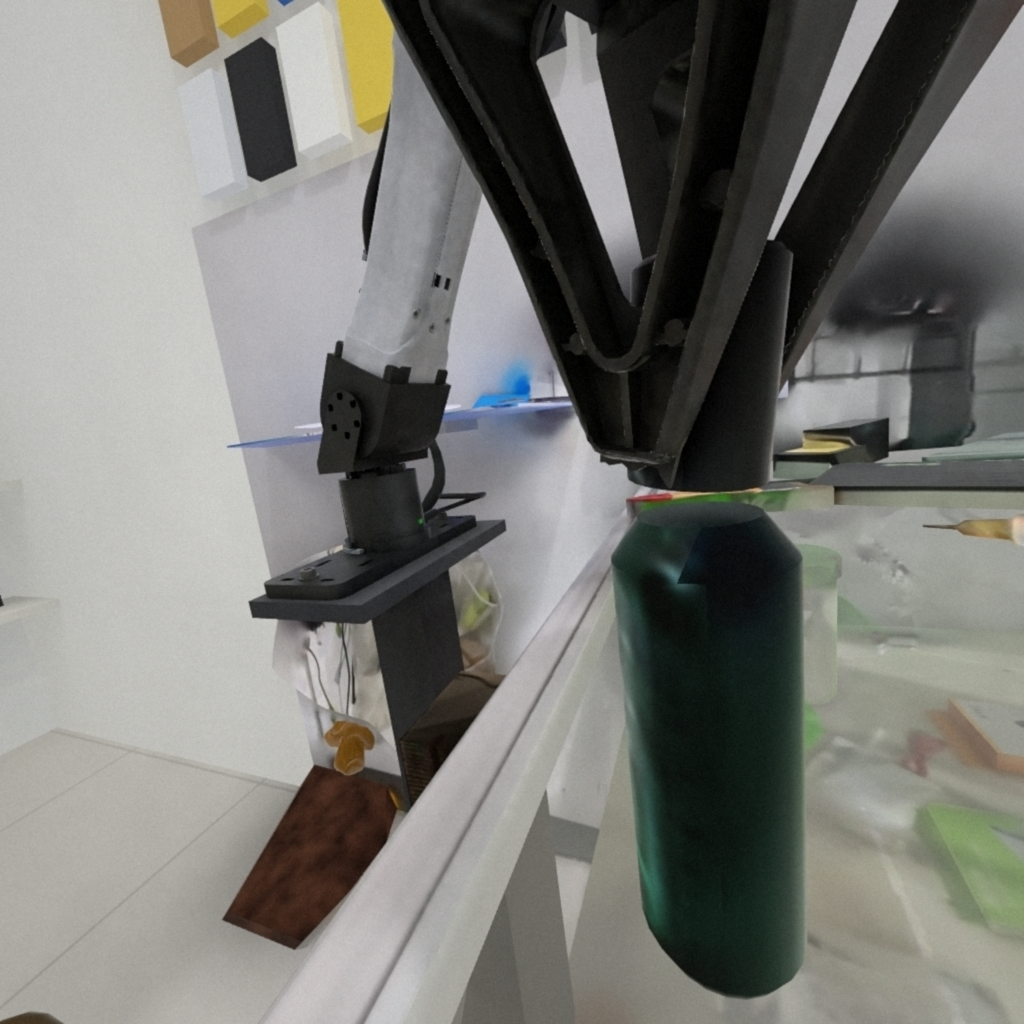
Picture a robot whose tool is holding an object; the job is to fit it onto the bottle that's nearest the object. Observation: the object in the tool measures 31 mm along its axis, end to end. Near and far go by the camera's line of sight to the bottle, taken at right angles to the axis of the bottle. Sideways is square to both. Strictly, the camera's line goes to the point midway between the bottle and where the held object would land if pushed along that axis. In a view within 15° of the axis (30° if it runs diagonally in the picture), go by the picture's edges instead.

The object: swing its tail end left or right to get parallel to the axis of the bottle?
Left
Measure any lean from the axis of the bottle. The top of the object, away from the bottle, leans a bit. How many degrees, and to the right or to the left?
6° to the right
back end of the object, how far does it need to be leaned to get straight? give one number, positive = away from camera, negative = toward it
+4°
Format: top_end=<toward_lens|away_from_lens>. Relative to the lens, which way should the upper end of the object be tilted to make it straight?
top_end=away_from_lens
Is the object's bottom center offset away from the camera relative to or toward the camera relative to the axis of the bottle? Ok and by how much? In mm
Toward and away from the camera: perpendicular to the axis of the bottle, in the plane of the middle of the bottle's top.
0.6 mm away
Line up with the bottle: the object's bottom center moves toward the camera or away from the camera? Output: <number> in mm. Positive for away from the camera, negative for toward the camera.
-0.6
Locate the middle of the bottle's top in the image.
(697, 513)
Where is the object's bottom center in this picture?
(694, 476)
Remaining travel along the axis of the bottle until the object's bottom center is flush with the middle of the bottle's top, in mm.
5.8 mm
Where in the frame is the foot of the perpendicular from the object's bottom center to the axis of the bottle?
(695, 477)
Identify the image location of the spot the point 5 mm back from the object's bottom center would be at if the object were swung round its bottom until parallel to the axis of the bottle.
(693, 445)
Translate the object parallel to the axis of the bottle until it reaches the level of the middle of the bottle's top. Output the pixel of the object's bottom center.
(696, 512)
